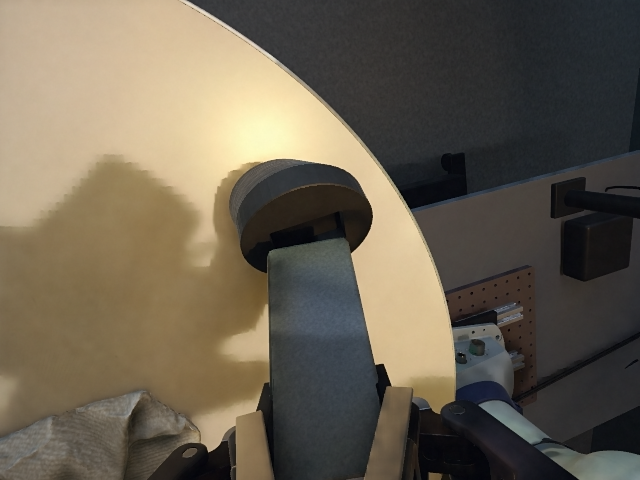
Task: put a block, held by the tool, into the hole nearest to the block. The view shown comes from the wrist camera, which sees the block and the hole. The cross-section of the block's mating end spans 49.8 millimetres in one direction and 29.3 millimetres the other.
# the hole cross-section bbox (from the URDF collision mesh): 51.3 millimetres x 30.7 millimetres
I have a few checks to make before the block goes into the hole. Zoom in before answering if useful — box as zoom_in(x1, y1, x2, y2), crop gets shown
zoom_in(160, 100, 540, 480)
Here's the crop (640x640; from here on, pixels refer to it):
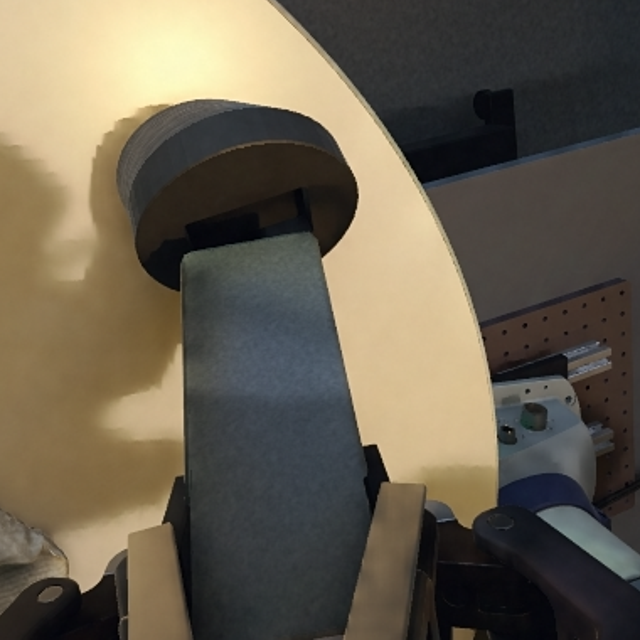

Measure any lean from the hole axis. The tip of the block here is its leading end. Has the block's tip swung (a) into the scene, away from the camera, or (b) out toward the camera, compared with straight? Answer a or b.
a

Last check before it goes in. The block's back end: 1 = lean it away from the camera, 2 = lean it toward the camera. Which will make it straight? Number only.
1

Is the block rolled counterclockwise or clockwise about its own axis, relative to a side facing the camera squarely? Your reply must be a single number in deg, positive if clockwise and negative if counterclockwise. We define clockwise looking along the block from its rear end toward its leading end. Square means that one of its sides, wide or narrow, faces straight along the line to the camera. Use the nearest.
-4

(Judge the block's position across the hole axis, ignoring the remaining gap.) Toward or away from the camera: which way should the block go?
Away from the camera

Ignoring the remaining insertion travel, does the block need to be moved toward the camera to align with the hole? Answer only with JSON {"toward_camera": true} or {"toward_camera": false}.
{"toward_camera": false}

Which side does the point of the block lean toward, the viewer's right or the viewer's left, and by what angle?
The viewer's right, 9°

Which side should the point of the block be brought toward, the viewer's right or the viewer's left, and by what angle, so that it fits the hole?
The viewer's left, 9°
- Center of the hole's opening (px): (251, 229)
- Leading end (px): (253, 264)
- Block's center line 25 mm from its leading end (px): (260, 317)
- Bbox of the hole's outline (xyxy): [181, 185, 313, 269]
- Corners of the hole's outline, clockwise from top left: (181, 226), (307, 185), (313, 232), (199, 269)
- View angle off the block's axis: 49°
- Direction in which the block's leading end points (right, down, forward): [-0.11, -0.72, 0.69]
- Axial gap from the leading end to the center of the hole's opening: 0.0224 m
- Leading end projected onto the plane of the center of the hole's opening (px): (238, 220)
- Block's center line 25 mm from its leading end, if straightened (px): (272, 318)
